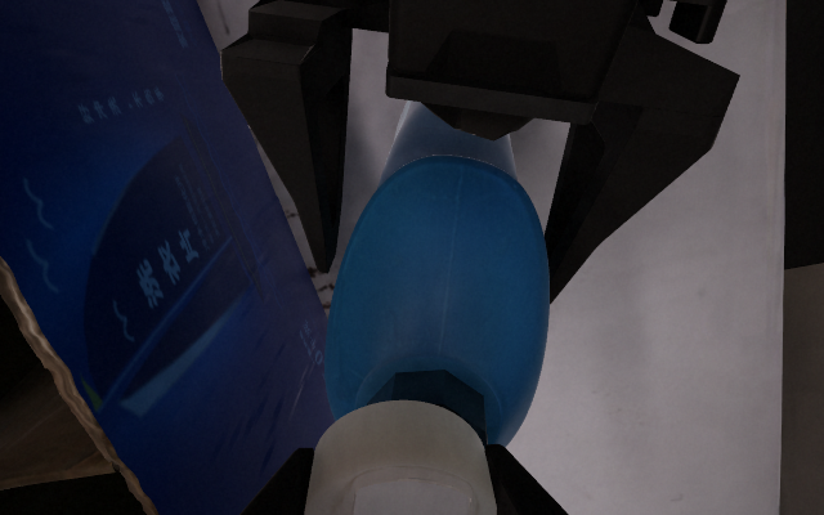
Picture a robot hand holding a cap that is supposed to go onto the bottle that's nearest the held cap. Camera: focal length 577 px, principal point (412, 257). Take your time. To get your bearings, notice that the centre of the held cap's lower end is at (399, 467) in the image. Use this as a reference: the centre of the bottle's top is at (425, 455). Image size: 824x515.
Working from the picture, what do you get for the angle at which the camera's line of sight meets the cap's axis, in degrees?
47°
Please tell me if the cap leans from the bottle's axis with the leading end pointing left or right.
left
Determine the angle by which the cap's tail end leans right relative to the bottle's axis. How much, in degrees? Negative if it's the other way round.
6
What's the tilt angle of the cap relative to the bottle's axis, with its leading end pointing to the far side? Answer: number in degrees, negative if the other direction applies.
-1
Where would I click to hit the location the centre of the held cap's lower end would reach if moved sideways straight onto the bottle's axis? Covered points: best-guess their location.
(422, 488)
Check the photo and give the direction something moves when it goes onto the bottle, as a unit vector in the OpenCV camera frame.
[0.07, -0.42, 0.90]
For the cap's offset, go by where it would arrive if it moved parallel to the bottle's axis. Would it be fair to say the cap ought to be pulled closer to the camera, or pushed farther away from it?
pushed
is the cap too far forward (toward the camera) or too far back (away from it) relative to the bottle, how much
too far forward, 4.6 mm
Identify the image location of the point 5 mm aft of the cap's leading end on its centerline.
(400, 489)
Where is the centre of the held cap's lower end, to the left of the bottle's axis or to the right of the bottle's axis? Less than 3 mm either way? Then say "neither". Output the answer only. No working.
left
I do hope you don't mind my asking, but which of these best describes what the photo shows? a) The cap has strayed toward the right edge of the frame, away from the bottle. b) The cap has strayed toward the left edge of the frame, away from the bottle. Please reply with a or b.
b
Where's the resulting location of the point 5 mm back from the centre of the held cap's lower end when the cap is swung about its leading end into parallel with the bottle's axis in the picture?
(396, 488)
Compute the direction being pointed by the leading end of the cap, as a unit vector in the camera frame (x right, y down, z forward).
[-0.04, -0.45, 0.89]
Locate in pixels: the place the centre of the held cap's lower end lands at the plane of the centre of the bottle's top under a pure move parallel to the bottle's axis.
(403, 434)
